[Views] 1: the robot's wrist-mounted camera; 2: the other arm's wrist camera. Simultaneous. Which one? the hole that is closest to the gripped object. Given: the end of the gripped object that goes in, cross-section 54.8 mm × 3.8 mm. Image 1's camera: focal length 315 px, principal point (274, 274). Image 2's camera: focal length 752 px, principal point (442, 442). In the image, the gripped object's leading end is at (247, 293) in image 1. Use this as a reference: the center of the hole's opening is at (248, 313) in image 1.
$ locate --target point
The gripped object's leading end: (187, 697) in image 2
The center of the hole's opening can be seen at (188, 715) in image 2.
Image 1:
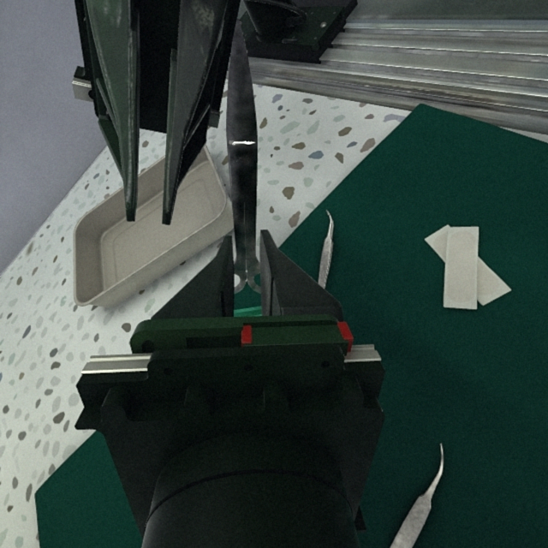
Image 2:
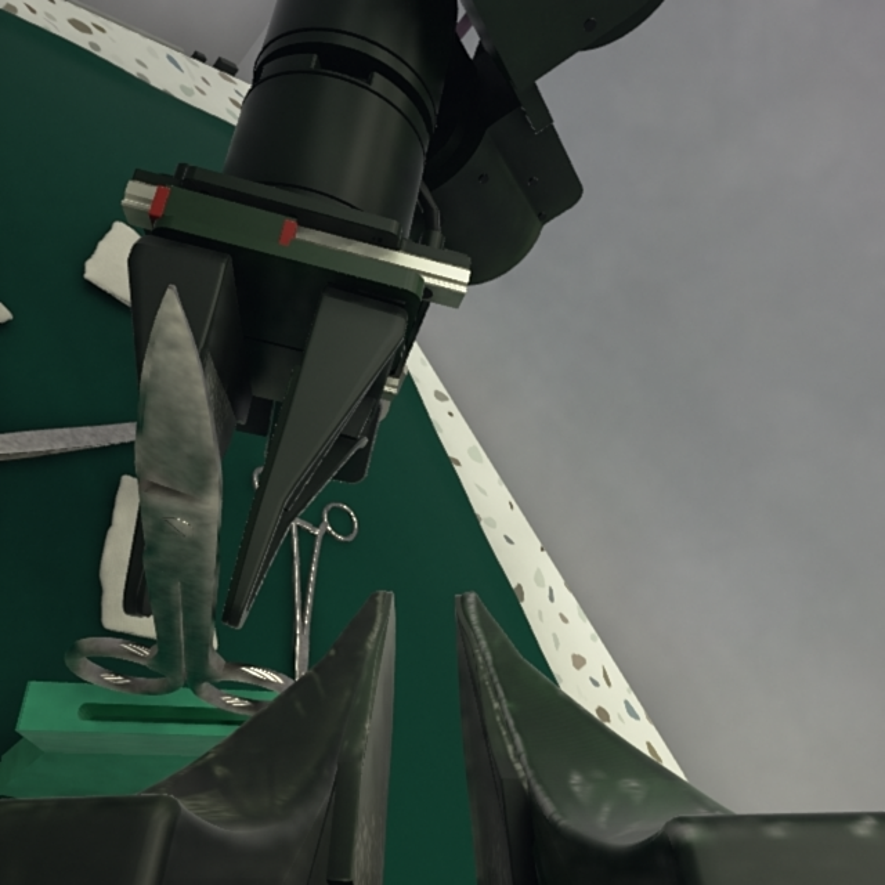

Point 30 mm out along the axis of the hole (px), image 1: (247, 282)
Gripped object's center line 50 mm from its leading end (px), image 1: (245, 235)
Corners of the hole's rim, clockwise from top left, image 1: (207, 317), (286, 305), (288, 310), (207, 322)
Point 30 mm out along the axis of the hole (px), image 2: (185, 692)
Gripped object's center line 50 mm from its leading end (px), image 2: (184, 620)
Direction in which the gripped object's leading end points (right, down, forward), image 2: [-0.26, 0.57, 0.78]
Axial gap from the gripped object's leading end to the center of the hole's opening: 20 mm
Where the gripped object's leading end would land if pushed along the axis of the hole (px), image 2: (189, 713)
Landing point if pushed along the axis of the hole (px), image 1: (248, 314)
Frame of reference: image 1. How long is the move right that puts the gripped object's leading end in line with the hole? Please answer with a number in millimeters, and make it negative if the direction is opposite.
0
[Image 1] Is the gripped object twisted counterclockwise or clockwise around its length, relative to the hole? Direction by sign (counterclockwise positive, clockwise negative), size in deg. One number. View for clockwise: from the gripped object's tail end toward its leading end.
-8
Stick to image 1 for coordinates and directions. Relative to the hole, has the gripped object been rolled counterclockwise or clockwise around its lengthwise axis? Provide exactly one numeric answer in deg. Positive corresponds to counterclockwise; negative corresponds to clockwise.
-8
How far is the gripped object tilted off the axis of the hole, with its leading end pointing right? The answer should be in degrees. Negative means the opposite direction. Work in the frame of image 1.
-1
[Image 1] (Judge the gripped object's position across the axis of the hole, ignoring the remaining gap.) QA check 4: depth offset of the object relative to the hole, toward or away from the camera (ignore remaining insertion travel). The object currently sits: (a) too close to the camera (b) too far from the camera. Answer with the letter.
a
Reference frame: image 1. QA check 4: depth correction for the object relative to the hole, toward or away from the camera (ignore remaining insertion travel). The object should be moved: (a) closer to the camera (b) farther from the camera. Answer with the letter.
b
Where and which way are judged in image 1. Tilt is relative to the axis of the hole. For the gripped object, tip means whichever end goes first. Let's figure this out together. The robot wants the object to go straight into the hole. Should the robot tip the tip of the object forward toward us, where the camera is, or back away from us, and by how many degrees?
Forward toward us, 6 degrees.
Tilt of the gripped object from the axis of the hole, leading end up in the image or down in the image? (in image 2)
Down
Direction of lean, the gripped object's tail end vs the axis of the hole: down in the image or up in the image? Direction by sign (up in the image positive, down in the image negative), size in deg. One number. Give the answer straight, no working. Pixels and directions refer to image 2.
6
